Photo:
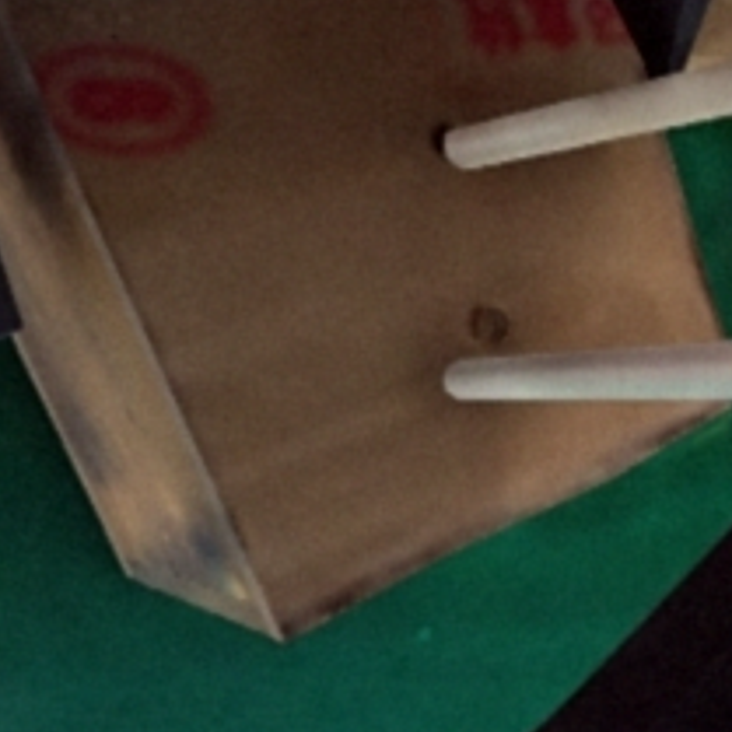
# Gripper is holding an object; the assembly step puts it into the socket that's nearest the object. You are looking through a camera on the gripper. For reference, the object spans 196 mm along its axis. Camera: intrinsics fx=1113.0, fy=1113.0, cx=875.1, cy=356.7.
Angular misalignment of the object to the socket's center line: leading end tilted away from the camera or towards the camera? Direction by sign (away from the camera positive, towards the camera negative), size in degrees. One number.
5.2
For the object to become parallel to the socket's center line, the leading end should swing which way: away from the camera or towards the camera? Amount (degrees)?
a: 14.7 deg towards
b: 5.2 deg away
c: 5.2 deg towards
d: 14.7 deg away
c
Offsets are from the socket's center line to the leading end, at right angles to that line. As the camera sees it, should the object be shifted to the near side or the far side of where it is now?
the far side
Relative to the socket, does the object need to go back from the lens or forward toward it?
Back from the lens, 5 mm.
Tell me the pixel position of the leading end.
(461, 379)
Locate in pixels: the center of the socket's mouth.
(493, 324)
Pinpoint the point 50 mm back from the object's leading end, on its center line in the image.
(663, 372)
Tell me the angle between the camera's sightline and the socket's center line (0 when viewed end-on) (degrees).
26.3 deg
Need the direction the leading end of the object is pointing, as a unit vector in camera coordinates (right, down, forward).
[-0.64, 0.03, 0.76]
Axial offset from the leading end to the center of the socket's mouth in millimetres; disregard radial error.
3 mm
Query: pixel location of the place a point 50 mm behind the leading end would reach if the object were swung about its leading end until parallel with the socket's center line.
(705, 395)
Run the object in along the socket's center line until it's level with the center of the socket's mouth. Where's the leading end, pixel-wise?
(450, 378)
